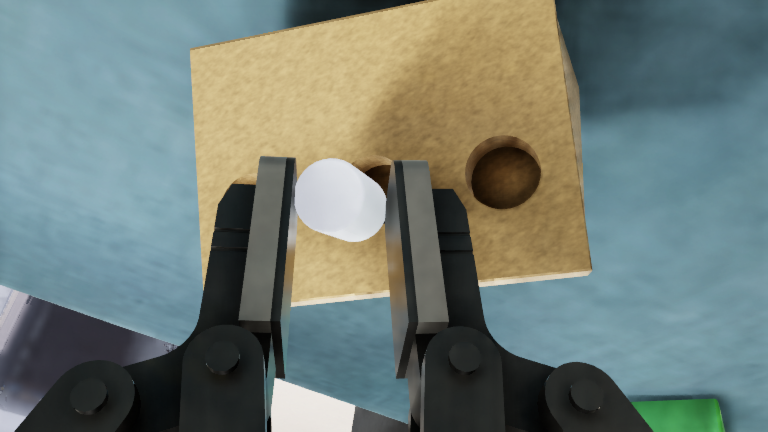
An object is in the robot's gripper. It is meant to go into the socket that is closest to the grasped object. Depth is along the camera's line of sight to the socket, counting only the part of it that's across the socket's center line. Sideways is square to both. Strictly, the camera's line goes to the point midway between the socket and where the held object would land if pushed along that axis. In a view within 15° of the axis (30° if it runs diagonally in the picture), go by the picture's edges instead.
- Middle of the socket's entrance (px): (372, 190)
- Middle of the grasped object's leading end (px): (355, 208)
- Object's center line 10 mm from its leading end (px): (342, 201)
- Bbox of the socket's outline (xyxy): [338, 155, 407, 226]
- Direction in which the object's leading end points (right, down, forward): [0.24, 0.13, 0.96]
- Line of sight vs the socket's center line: 17.8 degrees
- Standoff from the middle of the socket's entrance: 6.9 mm
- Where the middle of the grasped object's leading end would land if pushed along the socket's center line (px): (364, 212)
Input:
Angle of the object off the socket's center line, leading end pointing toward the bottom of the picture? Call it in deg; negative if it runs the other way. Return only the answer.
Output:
0.6
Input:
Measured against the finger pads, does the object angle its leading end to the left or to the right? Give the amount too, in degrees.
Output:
Right, 18.6 degrees
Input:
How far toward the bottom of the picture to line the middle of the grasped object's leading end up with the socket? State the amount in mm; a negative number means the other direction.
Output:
-5.4
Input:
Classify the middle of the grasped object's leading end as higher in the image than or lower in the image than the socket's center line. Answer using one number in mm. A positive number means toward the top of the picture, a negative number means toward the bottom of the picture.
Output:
-5.4
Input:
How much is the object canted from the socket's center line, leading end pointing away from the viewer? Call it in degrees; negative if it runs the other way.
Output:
0.2
